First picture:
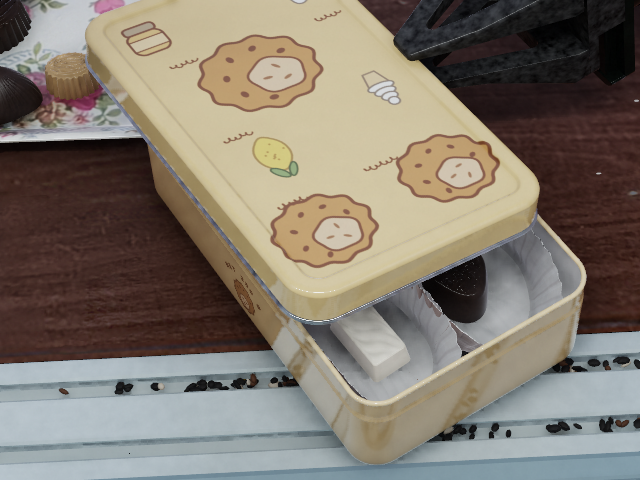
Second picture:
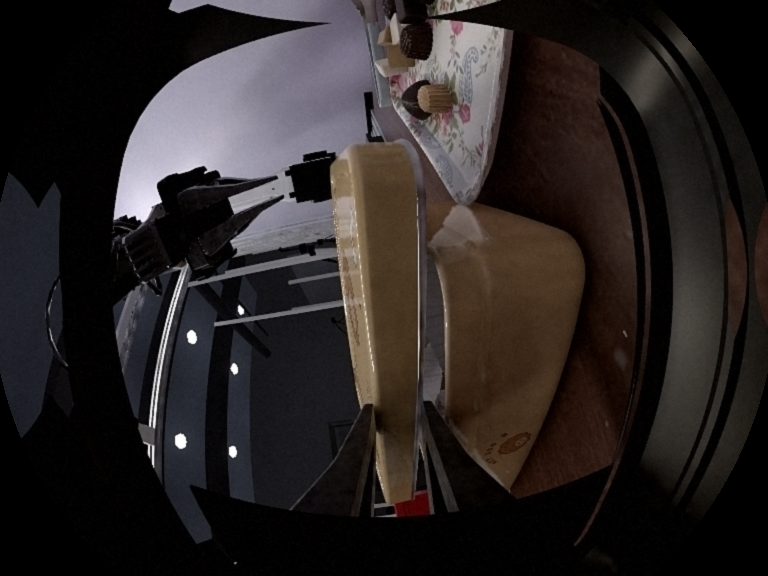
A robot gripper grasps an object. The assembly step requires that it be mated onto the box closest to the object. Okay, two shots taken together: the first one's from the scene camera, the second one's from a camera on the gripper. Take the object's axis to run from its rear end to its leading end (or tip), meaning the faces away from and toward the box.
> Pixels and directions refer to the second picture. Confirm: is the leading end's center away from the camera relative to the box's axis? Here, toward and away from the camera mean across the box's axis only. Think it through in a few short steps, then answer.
The second picture: leading end at (384, 340), box at (417, 382)
The first picture: leading end at (301, 132), box at (355, 190)
Let g be the gap along the axis, d the offset away from the second picture's camera, and s the offset downward in the second picture
s ≈ -27.4 mm
In the second picture it looks 13.4 mm out along the axis: 0.99 g + 0.11 d + 0.01 s = 13.4
In the first picture it looks 25.1 mm out along the axis: 0.61 g - 0.76 d - 0.23 s = 25.1
Solving: g = 15.2 mm, d = -12.5 mm
Answer: No
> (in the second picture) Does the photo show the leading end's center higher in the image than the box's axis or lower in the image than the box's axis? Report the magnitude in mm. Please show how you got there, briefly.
Leading end at (384, 340), box at (417, 382)
Gap along the axis ≈ 15.1 mm
Pushed straight on, it lands at (411, 335)
Its miss has a component of 47.2 px up in the image
Scale that way ≈ 1.72 px/mm
Offset = 47.2 / 1.72 = 27.4 mm
Answer: Higher, 27.4 mm
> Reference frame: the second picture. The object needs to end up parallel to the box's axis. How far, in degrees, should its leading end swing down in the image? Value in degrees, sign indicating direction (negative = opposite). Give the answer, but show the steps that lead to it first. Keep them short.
Leading end at (384, 340)
10 mm back along its center line: (366, 344)
If it were straight, that would be at (366, 343)
The difference has a component of 0.3 px down in the image
At about 1.8 px/mm, that's 0.3 / 1.8 = 0.2 mm
Its rear end leans asin(0.2 / 10) = 1° that way, so its leading end points up in the image
Answer: 1
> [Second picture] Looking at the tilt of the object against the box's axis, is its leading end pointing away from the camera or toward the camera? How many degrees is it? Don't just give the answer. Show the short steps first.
If it were straight, the object would be seen about 89° from end-on
It's seen about 80° from end-on
Its rear end leans 89 - 80 = 9° toward the camera, so its leading end points away from the camera
Answer: Away, 9°
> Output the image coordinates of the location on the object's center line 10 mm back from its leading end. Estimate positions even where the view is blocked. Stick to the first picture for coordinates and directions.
(302, 114)
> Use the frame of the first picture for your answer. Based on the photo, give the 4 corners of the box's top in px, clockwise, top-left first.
(130, 107), (346, 2), (601, 281), (366, 418)
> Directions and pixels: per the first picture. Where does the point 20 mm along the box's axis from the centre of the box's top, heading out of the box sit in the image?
(355, 161)
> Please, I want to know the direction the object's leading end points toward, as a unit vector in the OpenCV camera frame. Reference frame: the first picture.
[-0.03, 0.69, 0.73]
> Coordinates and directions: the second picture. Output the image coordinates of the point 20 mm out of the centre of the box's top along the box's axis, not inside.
(384, 389)
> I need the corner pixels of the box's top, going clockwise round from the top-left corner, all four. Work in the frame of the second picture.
(385, 205), (443, 261), (439, 519), (410, 409)
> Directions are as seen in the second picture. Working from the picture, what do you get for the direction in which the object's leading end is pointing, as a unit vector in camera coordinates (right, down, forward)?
[0.97, -0.14, 0.19]
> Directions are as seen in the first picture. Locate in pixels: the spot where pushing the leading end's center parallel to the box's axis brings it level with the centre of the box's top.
(302, 154)
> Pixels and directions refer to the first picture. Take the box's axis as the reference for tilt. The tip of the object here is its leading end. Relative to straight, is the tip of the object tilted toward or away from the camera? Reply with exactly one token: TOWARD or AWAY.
TOWARD
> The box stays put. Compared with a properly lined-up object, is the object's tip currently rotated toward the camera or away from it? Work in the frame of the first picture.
The tip is rotated 8° toward the camera.
